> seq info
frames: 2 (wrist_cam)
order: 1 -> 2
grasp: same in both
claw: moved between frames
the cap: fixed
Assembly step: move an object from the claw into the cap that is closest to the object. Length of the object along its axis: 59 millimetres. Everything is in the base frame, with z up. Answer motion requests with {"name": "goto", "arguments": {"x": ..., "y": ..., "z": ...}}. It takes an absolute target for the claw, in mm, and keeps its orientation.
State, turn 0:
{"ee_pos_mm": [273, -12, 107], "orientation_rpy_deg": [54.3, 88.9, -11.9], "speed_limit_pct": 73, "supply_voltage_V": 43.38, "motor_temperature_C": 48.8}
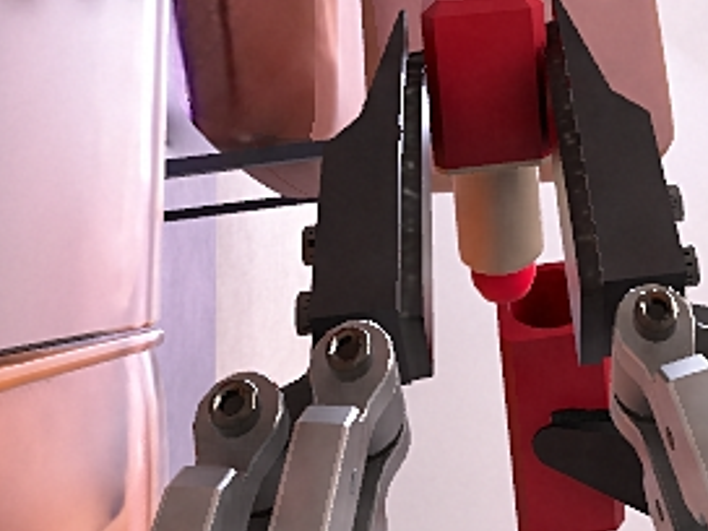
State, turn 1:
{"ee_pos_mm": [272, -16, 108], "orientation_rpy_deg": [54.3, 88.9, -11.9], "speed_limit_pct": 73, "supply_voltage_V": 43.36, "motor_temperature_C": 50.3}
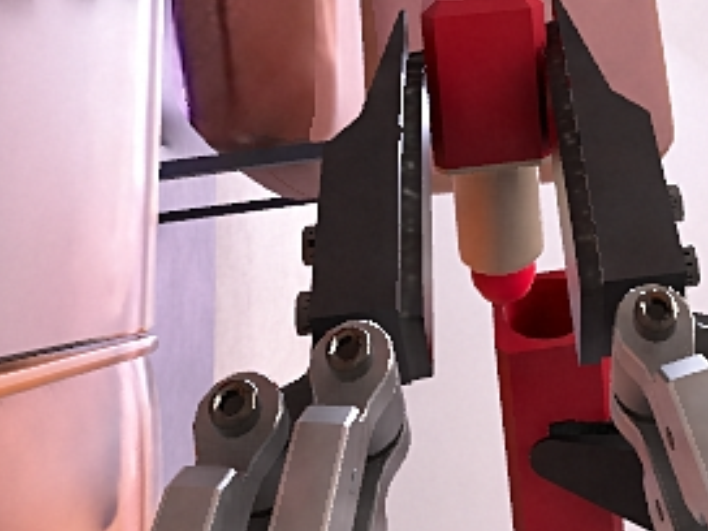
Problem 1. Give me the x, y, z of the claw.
[272, -16, 108]

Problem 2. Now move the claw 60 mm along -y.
{"name": "goto", "arguments": {"x": 272, "y": -76, "z": 108}}
